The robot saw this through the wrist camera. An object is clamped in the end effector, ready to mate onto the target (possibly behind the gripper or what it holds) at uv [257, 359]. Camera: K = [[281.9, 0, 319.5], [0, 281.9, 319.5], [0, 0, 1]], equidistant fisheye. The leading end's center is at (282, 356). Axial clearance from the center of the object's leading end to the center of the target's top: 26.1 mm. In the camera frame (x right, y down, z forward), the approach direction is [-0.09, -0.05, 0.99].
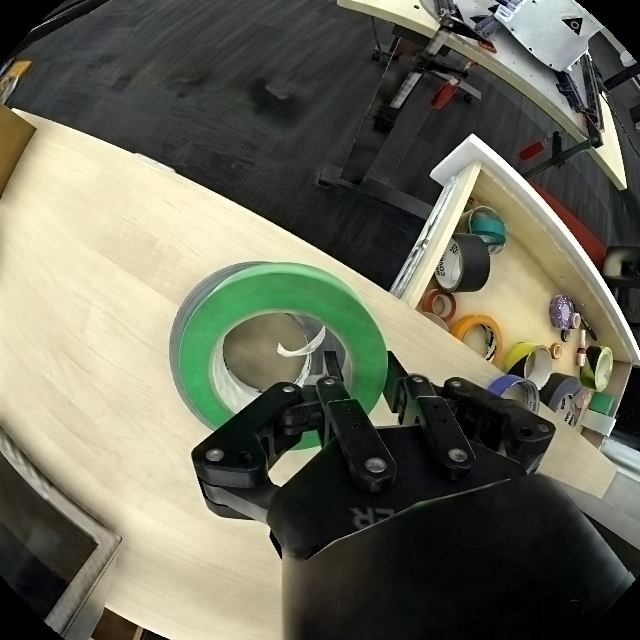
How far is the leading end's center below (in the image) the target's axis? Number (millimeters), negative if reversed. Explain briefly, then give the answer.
Leading end at (282, 356), target at (257, 359)
Gap along the axis ≈ 26.1 mm
Pushed straight on, it lands at (283, 350)
Its miss has a component of 8.9 px up in the image
Scale that way ≈ 1.39 px/mm
Offset = 8.9 / 1.39 = 6.4 mm
=> -6.4
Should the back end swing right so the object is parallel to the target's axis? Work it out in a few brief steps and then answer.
Leading end at (282, 356)
20 mm back along its center line: (279, 374)
If it were straight, that would be at (280, 363)
The difference has a component of 1.7 px left
At about 1.82 px/mm, that's 1.7 / 1.82 = 0.9 mm
Its back end leans asin(0.9 / 20) = 3° that way, so its leading end points right
=> Yes
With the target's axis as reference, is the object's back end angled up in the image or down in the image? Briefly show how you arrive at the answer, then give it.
Leading end at (282, 356)
20 mm back along its center line: (279, 374)
If it were straight, that would be at (280, 363)
The difference has a component of 11.5 px down in the image
At about 1.77 px/mm, that's 11.5 / 1.77 = 6.5 mm
Its back end leans asin(6.5 / 20) = 19° that way, so its leading end points up in the image
=> Down
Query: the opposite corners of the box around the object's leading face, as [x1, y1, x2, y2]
[192, 262, 377, 425]
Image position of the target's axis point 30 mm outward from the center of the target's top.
(251, 368)
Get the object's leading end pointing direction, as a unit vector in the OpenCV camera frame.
[-0.04, -0.37, 0.93]
